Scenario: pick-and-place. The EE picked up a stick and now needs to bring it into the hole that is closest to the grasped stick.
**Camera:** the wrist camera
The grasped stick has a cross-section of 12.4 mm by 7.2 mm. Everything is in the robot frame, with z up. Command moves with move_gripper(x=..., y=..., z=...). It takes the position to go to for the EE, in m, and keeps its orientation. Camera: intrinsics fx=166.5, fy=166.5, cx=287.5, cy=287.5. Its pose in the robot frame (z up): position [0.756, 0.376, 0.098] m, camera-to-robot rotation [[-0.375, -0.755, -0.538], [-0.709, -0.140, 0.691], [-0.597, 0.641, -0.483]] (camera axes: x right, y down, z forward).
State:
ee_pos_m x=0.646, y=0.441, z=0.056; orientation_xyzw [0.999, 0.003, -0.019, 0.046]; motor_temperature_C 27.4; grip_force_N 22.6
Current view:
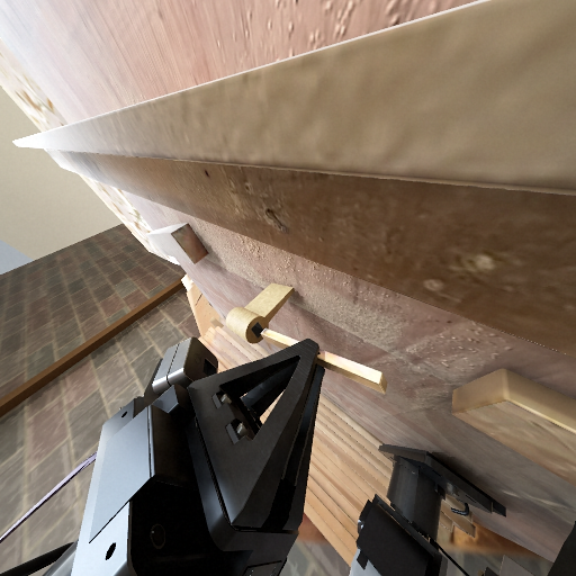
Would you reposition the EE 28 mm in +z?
move_gripper(x=0.646, y=0.441, z=0.084)
